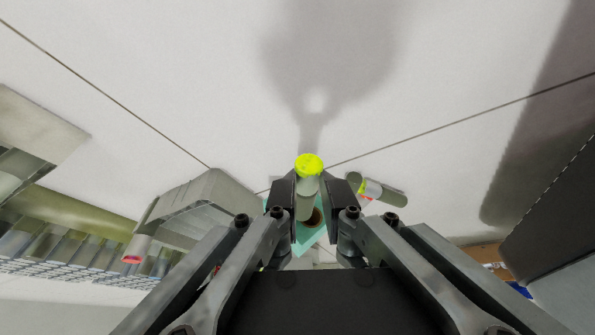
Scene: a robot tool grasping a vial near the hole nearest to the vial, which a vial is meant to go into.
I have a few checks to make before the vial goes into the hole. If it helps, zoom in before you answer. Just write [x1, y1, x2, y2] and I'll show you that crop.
[260, 150, 360, 250]
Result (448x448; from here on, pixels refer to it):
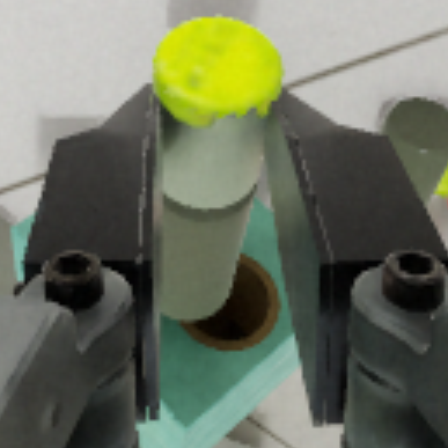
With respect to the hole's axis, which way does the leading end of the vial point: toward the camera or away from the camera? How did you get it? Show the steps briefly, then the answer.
If it were straight, the vial would be seen about 28° from end-on
It's seen about 24° from end-on
Its tail end leans 28 - 24 = 4° toward the camera, so its leading end points away from the camera
So: Away
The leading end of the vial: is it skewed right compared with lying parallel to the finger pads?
No
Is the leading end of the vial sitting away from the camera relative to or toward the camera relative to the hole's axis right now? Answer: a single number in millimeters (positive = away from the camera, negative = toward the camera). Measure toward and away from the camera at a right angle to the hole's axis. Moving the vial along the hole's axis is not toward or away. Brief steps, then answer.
Leading end at (186, 281), hole at (225, 298)
Gap along the axis ≈ 10.2 mm
Pushed straight in, it lands at (181, 302)
Its miss has a component of 14.8 px toward the camera
Scale that way ≈ 3.95 px/mm
Offset = 14.8 / 3.95 = 3.7 mm
So: -3.7
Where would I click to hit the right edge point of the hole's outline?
(269, 309)
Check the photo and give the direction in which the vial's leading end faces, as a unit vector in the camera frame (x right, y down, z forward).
[-0.04, 0.61, 0.79]
